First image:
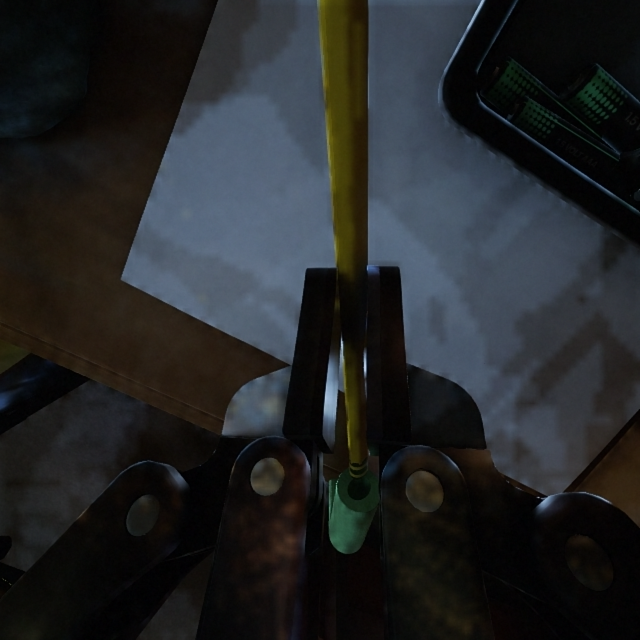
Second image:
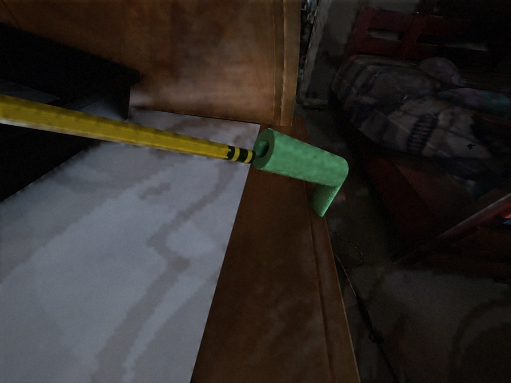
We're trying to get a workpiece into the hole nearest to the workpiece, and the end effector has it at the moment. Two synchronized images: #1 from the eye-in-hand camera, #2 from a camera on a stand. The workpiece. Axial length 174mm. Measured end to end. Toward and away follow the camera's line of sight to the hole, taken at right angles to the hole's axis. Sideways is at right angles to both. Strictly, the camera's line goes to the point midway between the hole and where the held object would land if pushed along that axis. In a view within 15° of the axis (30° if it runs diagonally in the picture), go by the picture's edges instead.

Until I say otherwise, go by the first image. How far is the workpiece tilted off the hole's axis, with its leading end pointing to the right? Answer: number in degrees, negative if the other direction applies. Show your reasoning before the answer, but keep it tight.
Leading end at (359, 472)
50 mm back along its center line: (357, 400)
If it were straight, that would be at (378, 401)
The difference has a component of 20.8 px to the left
At about 3.12 px/mm, that's 20.8 / 3.12 = 6.7 mm
Its rear end leans asin(6.7 / 50) = 8° that way, so its leading end points to the right
Final answer: 8
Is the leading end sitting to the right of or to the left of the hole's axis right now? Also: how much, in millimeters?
Left, 1.5 mm
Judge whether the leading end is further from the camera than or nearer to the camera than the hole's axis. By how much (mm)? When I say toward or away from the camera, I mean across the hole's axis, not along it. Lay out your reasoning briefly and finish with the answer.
The first image: leading end at (359, 472), hole at (359, 488)
The second image: leading end at (252, 157), hole at (262, 148)
Let g be the gap along the axis, d the offset away from the first image's camera, and s the offset to the right in the first image
s ≈ -1.5 mm
In the first image it looks 5.6 mm out along the axis: 0.41 g + 0.91 d + 0.01 s = 5.6
In the second image it looks 3.0 mm out along the axis: 0.87 g + 0.33 d + 0.37 s = 3.0
Solving: g = 2.1 mm, d = 5.2 mm
Final answer: Further, 5.2 mm
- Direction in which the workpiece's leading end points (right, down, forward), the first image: [0.09, 0.78, 0.62]
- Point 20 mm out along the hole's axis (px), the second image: (220, 135)
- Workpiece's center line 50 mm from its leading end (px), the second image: (117, 131)
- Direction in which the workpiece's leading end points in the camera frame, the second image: [0.80, 0.04, 0.60]
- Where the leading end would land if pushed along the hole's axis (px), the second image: (256, 158)
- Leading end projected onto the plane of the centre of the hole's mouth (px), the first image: (359, 474)
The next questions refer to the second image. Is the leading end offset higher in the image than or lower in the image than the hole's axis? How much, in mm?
Lower, 4.8 mm
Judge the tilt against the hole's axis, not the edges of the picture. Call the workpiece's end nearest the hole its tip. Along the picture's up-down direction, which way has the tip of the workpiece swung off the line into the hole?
Upward
